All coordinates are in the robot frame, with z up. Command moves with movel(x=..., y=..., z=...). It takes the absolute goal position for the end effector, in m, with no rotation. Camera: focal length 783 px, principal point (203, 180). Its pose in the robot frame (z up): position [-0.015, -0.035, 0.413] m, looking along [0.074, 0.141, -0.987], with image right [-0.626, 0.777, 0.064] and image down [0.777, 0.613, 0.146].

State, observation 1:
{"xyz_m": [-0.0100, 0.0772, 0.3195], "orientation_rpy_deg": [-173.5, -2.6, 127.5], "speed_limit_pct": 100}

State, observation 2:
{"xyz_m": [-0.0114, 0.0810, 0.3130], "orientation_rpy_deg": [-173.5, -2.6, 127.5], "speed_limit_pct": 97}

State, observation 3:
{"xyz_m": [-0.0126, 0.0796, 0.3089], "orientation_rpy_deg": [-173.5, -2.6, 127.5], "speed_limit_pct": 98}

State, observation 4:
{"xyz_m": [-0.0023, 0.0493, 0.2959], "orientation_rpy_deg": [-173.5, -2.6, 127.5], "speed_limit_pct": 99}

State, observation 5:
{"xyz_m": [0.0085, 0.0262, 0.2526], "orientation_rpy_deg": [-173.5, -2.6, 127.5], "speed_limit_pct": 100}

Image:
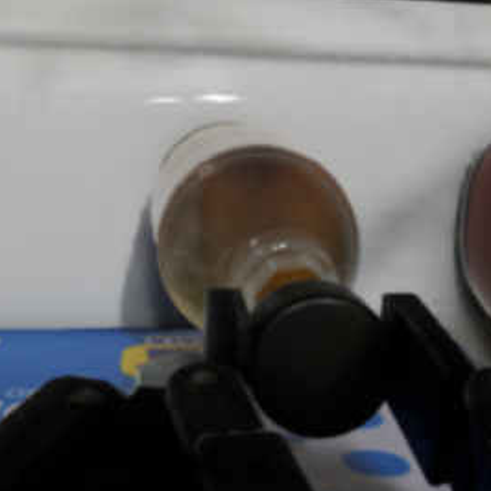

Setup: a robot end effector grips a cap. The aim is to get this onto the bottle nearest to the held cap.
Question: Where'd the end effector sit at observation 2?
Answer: [-0.0114, 0.0810, 0.3130]
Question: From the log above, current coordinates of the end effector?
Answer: [0.0085, 0.0262, 0.2526]
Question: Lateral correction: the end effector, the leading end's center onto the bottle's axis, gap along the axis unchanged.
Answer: movel(x=0.0080, y=0.0296, z=0.2526)
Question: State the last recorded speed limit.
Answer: 100%
